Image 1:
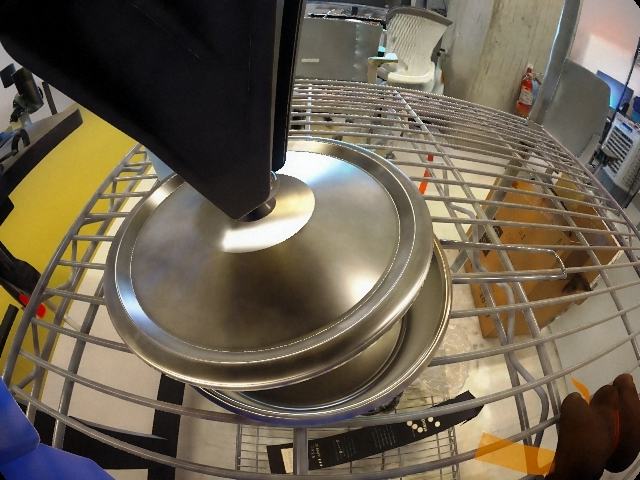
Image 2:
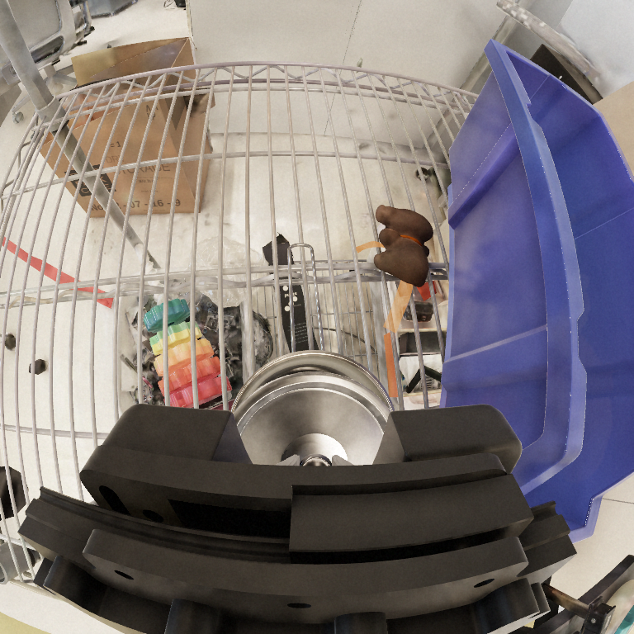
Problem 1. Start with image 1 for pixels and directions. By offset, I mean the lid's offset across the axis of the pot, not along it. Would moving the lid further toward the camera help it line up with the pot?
Yes
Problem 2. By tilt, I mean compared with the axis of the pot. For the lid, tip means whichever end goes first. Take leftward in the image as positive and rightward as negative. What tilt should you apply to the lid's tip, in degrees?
6°
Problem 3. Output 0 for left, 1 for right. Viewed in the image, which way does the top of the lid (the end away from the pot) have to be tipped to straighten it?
1
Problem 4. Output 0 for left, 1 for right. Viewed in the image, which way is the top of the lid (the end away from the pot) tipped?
0
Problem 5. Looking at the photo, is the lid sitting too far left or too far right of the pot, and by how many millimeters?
Too far left, 12.1 mm
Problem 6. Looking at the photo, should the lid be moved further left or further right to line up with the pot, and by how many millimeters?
Further right, 12.1 mm
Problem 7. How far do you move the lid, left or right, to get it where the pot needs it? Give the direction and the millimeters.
12.1 mm right
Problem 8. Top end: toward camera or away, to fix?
toward
